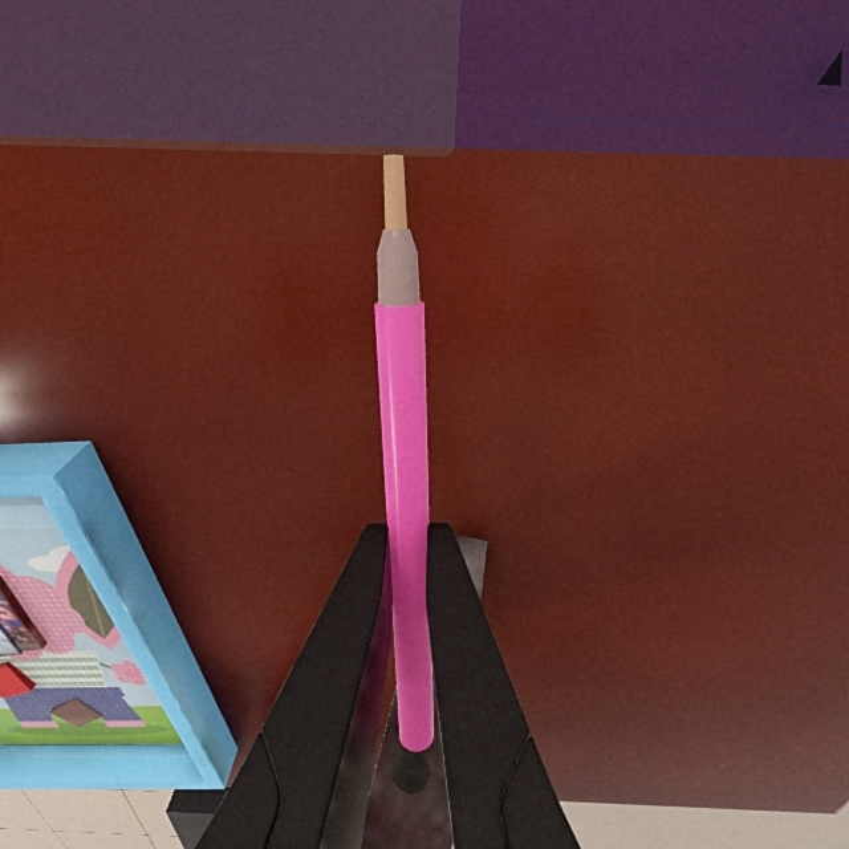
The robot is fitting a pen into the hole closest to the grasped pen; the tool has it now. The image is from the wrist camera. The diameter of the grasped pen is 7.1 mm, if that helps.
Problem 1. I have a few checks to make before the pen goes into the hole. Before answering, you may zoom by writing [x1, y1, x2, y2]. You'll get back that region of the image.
[320, 590, 550, 820]
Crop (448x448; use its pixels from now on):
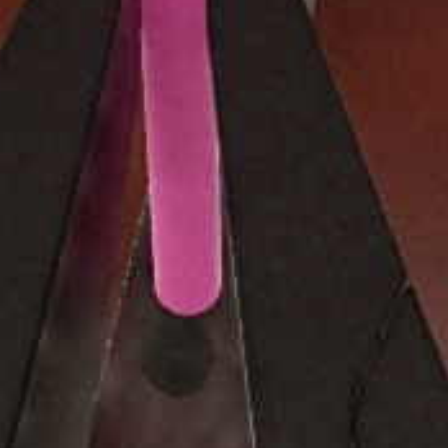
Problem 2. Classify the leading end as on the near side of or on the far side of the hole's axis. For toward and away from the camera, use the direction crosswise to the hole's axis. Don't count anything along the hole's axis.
Far side
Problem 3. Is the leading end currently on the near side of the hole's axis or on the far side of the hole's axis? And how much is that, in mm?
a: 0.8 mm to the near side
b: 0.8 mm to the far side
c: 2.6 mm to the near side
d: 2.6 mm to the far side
d
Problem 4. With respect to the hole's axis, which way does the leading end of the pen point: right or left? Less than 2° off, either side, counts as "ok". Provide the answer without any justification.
Right
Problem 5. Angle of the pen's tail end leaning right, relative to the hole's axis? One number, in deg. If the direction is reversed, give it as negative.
-11.3
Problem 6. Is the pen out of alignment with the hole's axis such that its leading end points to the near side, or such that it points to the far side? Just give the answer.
Near side
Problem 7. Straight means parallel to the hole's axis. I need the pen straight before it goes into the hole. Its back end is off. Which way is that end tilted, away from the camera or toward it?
Away from the camera.
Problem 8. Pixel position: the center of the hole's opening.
(176, 353)
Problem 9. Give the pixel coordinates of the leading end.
(188, 282)
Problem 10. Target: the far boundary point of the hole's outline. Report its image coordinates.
(186, 314)
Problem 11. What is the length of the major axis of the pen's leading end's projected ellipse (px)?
66
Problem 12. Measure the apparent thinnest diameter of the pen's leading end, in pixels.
62
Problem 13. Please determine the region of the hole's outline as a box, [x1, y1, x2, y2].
[139, 313, 213, 396]
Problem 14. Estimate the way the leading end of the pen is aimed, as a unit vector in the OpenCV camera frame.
[0.02, 0.93, 0.37]
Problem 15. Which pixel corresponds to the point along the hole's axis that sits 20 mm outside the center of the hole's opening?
(201, 255)
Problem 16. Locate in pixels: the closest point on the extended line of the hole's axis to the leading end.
(187, 309)
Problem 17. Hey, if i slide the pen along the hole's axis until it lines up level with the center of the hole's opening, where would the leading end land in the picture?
(177, 327)
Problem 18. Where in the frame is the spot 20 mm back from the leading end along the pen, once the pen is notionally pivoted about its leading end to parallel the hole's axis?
(215, 173)
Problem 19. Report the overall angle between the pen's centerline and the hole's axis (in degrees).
13.5
